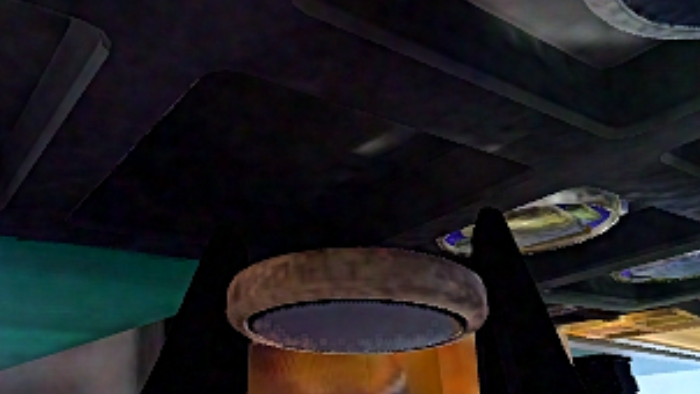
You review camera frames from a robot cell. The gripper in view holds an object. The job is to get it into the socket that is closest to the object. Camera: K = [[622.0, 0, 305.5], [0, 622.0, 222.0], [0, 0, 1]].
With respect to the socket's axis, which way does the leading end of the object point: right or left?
right
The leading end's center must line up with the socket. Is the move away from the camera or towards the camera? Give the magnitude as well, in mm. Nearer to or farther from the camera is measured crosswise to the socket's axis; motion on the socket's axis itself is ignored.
4.0 mm towards
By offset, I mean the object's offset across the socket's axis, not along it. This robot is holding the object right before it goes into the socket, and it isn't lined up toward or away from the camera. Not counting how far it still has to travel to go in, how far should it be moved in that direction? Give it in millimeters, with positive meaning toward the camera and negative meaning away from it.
+4.0 mm
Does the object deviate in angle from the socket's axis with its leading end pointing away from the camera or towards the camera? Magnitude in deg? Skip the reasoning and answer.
4° away
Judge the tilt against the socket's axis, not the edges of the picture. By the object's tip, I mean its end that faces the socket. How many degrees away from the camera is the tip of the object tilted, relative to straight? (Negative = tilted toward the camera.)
4°
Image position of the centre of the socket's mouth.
[294, 199]
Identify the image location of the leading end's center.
[354, 285]
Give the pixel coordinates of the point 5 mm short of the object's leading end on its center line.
[354, 312]
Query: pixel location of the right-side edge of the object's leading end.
[479, 285]
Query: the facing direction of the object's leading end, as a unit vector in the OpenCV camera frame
[0.02, -0.92, 0.40]
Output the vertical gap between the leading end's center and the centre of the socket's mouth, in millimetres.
15.9
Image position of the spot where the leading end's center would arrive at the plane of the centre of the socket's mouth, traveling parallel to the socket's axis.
[347, 203]
